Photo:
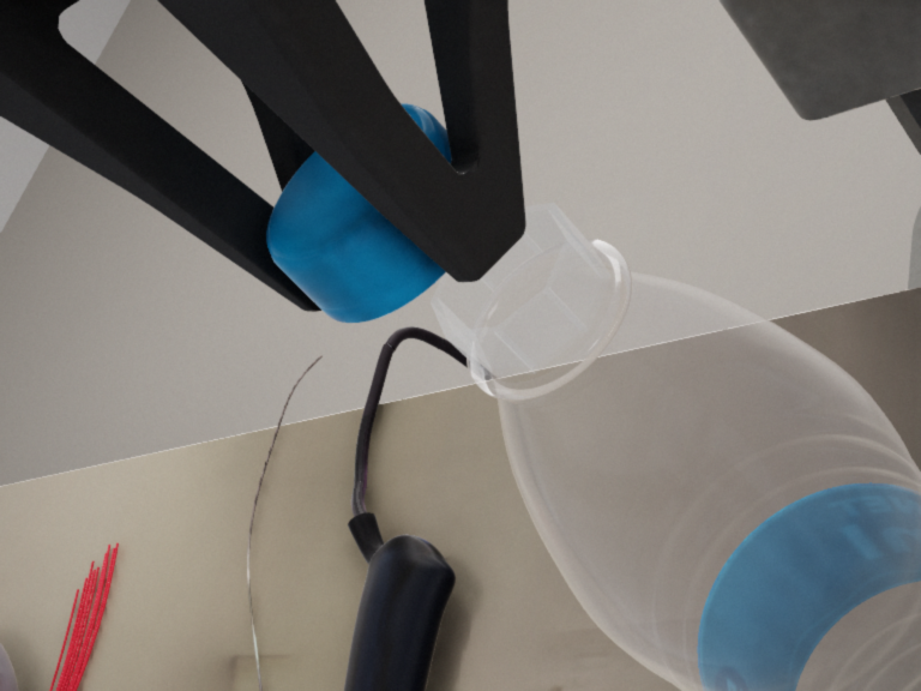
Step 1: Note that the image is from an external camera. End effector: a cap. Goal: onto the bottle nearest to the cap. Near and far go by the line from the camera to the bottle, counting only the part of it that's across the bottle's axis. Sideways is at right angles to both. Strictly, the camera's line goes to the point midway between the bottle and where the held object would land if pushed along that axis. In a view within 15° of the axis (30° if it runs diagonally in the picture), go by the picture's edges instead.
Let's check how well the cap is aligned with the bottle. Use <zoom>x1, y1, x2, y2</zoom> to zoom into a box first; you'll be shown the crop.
<zoom>280, 90, 680, 490</zoom>
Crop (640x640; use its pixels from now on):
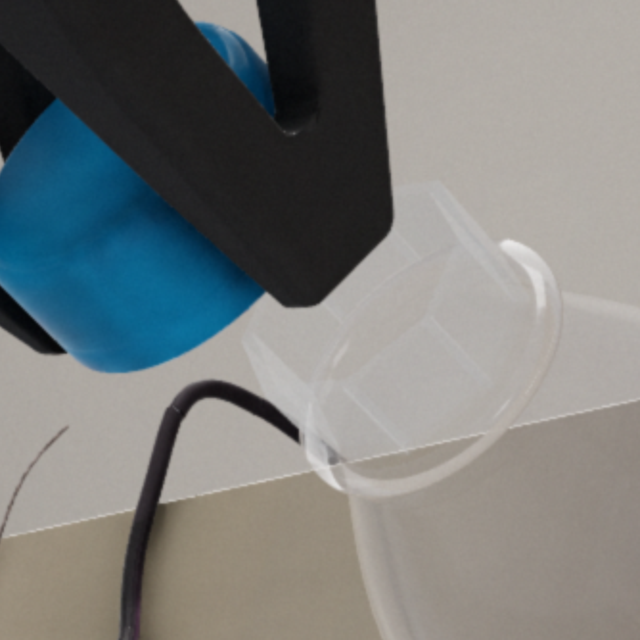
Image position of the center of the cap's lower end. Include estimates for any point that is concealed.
(196, 240)
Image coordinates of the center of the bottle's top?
(352, 288)
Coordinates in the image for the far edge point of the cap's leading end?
(143, 183)
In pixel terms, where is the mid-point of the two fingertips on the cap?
(214, 297)
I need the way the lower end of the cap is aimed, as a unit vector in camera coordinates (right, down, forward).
[0.58, 0.59, 0.55]
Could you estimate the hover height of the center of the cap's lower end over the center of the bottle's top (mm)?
12.1
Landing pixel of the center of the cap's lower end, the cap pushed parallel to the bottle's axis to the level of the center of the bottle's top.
(271, 315)
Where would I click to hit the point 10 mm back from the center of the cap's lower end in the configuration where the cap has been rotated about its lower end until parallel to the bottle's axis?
(131, 175)
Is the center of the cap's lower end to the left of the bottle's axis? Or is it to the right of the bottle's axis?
left
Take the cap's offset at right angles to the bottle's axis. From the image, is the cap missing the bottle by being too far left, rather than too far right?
Yes
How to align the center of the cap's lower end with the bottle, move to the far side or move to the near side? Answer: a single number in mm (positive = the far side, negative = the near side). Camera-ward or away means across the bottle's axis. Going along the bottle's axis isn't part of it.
-6.7
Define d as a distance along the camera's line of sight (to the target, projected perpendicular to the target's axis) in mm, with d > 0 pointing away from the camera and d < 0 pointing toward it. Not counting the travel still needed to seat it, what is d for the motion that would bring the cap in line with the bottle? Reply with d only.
-6.7
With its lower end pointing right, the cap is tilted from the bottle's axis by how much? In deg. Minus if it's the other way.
-1.2
